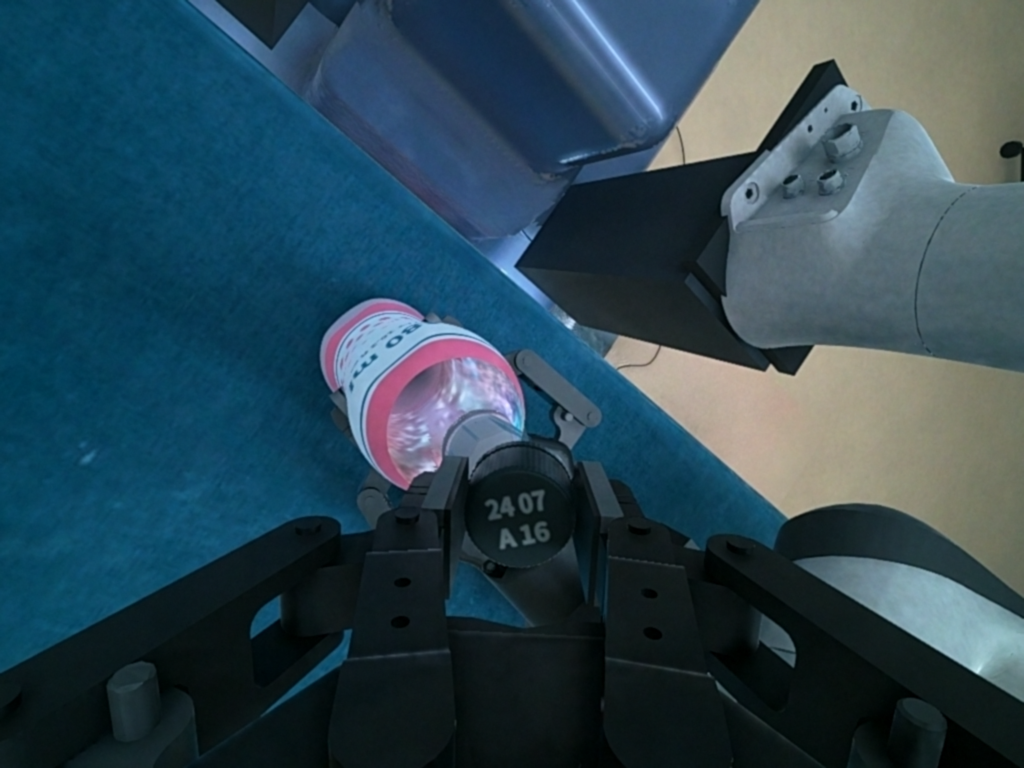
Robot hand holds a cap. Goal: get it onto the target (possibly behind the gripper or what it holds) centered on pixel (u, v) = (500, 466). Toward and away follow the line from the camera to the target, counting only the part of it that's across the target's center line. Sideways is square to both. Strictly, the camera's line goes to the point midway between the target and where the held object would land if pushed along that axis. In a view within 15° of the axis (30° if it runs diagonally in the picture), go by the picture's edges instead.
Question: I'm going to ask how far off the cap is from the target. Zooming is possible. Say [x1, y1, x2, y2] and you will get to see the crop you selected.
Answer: [430, 390, 640, 600]
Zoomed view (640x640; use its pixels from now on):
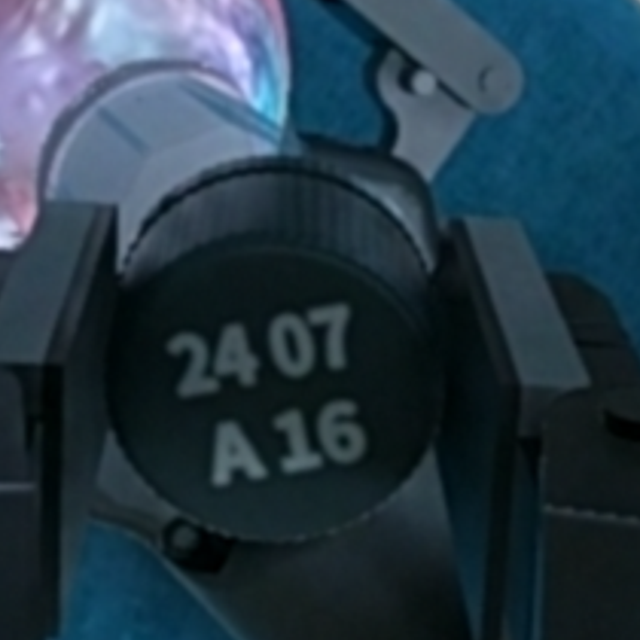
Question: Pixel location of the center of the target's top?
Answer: (214, 233)
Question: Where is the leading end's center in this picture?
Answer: (274, 302)
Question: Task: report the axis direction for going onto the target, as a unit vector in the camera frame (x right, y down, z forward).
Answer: [-0.42, -0.23, 0.88]
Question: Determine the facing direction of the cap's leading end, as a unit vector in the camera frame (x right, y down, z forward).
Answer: [0.02, -0.25, 0.97]
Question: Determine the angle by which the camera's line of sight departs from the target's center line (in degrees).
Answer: 32.9°
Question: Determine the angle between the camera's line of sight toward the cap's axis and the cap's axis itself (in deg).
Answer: 25.8°
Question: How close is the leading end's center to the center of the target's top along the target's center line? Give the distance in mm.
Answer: 7.3 mm
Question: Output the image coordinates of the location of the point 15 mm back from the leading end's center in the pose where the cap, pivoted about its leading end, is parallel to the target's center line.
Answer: (347, 369)
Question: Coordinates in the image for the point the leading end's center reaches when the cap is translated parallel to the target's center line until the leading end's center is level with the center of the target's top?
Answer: (243, 273)
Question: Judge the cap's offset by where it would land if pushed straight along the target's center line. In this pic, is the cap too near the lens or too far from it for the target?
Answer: Too far
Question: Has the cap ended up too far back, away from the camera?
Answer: Yes
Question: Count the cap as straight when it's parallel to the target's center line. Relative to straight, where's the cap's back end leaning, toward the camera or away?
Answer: It's leaning toward the camera.
